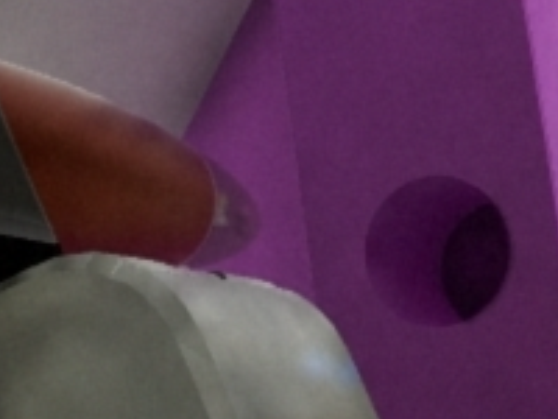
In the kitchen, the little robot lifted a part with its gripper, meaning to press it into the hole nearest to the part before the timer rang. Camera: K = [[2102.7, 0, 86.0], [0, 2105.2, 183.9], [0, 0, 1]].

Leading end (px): [241, 224]
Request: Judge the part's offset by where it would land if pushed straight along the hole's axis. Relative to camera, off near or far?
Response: Far
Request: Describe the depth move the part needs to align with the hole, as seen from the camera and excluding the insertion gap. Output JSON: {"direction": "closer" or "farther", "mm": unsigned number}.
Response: {"direction": "closer", "mm": 6}
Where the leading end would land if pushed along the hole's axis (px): [376, 254]
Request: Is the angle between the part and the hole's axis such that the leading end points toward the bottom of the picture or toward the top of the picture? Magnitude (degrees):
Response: Down, 1°
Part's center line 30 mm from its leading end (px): [62, 179]
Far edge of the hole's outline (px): [365, 234]
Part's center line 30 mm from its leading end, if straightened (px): [66, 185]
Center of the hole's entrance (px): [436, 251]
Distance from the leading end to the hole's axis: 6 mm
